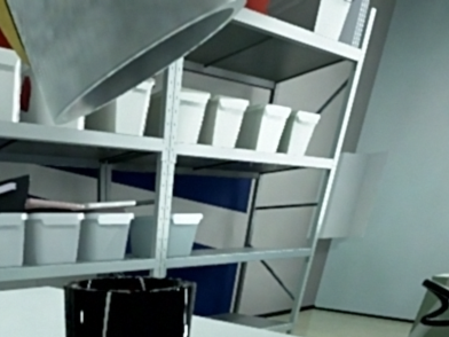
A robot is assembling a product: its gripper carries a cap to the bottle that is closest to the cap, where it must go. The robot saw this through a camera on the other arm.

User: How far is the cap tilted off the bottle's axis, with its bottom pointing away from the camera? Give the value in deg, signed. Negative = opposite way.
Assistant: 8

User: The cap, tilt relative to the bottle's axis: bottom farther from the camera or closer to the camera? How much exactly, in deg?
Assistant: 8° farther

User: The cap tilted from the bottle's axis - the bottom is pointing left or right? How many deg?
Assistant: 23° right

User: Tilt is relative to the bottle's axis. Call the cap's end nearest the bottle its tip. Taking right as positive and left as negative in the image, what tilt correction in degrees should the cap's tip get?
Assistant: -23°

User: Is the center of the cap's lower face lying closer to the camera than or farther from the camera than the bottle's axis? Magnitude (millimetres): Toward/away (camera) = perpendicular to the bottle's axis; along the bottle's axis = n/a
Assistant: 1.5 mm closer
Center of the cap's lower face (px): (141, 71)
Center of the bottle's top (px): (128, 283)
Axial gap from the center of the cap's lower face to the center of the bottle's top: 27.6 mm
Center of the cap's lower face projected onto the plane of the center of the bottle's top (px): (131, 284)
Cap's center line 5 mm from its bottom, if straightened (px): (143, 20)
